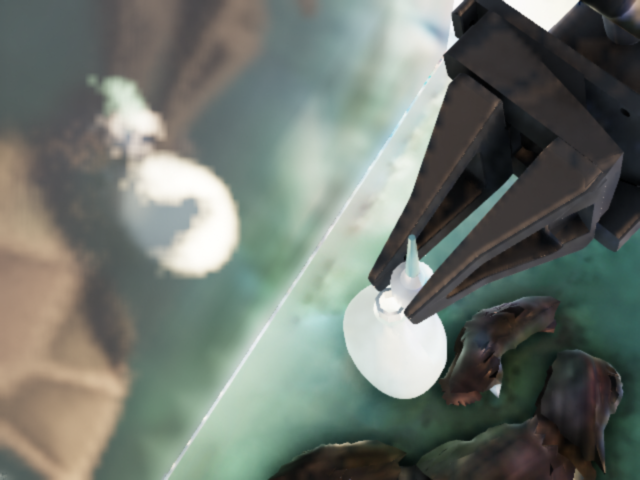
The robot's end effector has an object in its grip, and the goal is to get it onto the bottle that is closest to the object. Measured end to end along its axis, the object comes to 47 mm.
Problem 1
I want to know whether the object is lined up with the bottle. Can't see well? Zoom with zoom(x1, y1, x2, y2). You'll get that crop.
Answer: zoom(370, 220, 490, 340)
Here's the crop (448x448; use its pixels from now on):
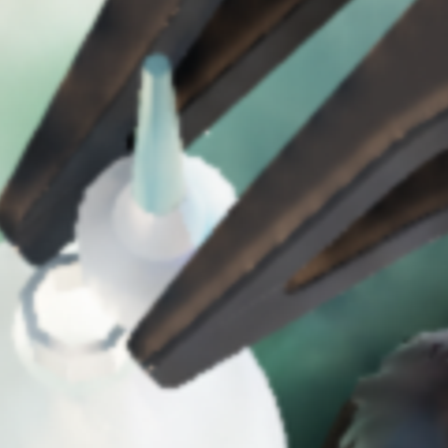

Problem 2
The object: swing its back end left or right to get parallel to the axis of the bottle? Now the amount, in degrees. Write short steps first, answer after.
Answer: Leading end at (160, 260)
30 mm back along its center line: (158, 142)
If it were straight, that would be at (156, 141)
The difference has a component of 1.7 px right
At about 11.05 px/mm, that's 1.7 / 11.05 = 0.2 mm
Its back end leans asin(0.2 / 30) = 0° that way
Answer: 0°

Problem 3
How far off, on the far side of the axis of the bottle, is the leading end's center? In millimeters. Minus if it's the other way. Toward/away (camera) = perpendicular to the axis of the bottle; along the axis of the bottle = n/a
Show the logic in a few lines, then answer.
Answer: Leading end at (160, 260), bottle at (77, 303)
Gap along the axis ≈ 14.1 mm
Pushed straight on, it lands at (162, 308)
Its miss has a component of 10.3 px towards the camera
Scale that way ≈ 9.01 px/mm
Offset = 10.3 / 9.01 = 1.1 mm
Answer: -1.1

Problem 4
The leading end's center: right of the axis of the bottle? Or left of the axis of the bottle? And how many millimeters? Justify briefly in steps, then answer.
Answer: Leading end at (160, 260), bottle at (77, 303)
Gap along the axis ≈ 14.1 mm
Pushed straight on, it lands at (162, 308)
Its miss has a component of 83.5 px right
Scale that way ≈ 9.61 px/mm
Offset = 83.5 / 9.61 = 8.7 mm
Answer: Right, 8.7 mm

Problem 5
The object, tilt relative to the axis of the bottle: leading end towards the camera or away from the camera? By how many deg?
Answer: 0°
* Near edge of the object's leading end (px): (166, 337)
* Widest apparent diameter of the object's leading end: 164 px
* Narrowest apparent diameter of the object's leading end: 152 px
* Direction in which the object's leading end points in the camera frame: [0.11, 0.41, 0.90]
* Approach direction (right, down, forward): [0.12, 0.42, 0.90]
